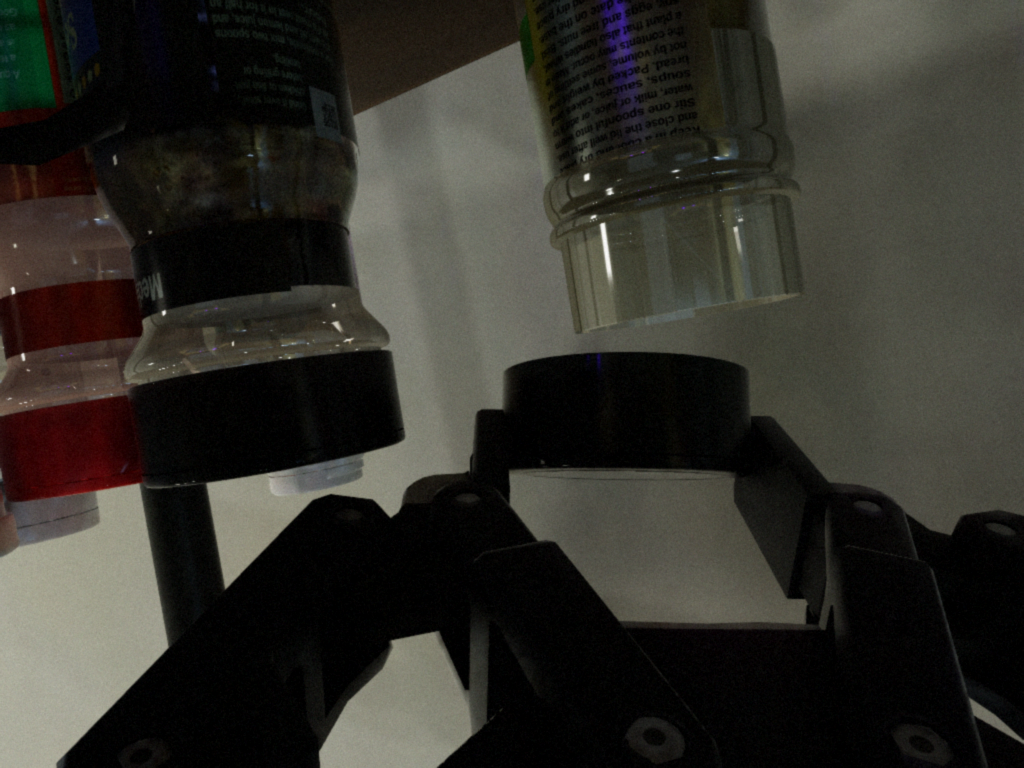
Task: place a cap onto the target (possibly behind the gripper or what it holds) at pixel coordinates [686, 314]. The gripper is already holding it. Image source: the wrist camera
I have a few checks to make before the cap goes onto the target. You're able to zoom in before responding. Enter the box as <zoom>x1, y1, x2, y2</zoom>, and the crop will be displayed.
<zoom>340, 60, 880, 600</zoom>
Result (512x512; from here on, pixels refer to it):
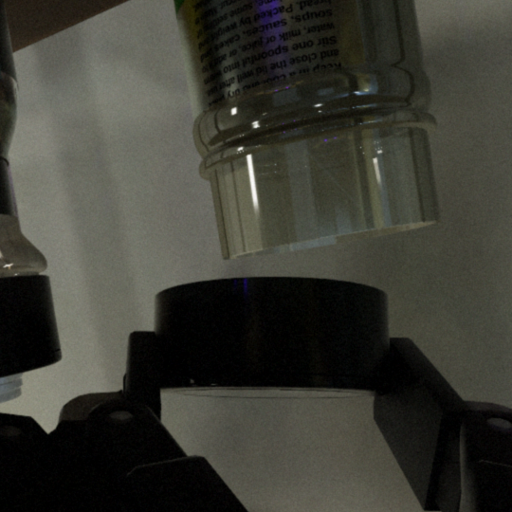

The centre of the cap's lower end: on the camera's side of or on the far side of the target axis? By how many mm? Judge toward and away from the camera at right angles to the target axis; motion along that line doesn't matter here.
Unclear from this view: somewhere between 18 mm to the camera's side and 1 mm to the camera's side. A closer look or another angle would help.

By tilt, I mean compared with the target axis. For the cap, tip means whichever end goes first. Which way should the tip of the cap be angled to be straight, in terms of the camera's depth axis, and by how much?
Toward the camera, 12°
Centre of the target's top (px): [328, 241]
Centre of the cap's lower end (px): [268, 299]
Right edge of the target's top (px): [434, 223]
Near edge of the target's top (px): [333, 236]
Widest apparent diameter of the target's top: 210 px
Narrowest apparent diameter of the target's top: 9 px
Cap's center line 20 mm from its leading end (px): [268, 384]
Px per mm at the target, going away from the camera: 0.3
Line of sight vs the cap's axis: 80°
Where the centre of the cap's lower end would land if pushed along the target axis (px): [260, 252]
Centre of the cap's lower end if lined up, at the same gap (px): [335, 288]
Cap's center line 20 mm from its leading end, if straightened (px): [281, 382]
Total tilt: 15°
